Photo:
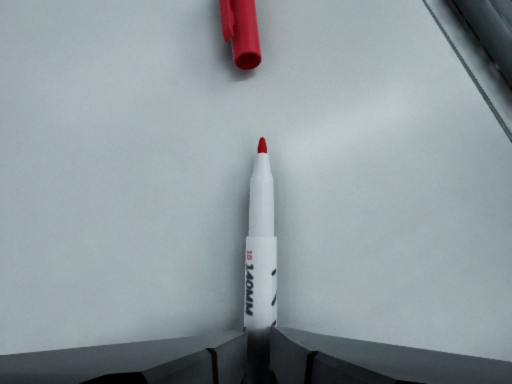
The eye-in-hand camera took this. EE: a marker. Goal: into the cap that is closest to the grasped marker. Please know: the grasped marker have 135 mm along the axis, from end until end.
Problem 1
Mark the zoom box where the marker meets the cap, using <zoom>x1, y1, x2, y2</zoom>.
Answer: <zoom>150, 20, 390, 260</zoom>
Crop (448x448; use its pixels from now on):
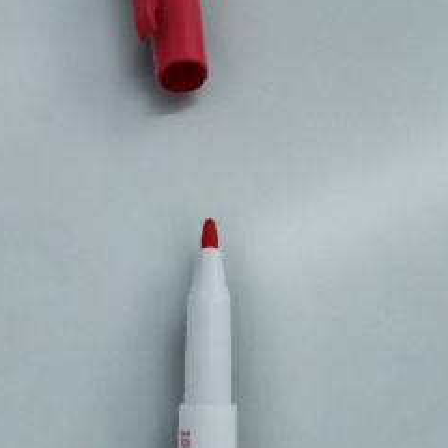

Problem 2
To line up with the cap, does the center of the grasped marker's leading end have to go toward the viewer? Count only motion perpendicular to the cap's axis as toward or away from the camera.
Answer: no

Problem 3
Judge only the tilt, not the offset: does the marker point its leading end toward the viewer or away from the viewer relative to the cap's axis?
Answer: away

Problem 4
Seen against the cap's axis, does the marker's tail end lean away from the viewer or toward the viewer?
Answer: toward

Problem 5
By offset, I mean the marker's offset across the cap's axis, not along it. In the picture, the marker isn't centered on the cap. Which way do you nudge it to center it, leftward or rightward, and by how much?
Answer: Leftward, 1.7 mm

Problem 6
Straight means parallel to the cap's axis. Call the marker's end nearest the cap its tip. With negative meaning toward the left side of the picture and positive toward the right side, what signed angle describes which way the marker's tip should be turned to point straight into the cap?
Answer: -8°

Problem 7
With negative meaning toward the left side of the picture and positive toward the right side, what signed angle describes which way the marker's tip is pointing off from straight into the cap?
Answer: +8°
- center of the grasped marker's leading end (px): (209, 218)
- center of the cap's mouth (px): (182, 77)
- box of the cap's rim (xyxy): [160, 61, 205, 92]
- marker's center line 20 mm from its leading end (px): (208, 320)
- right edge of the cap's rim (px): (205, 73)
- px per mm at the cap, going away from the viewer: 3.3
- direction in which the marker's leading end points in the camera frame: [0.01, -0.98, 0.18]
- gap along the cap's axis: 31.9 mm
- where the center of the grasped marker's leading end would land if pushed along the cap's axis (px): (189, 67)
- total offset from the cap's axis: 3.2 mm
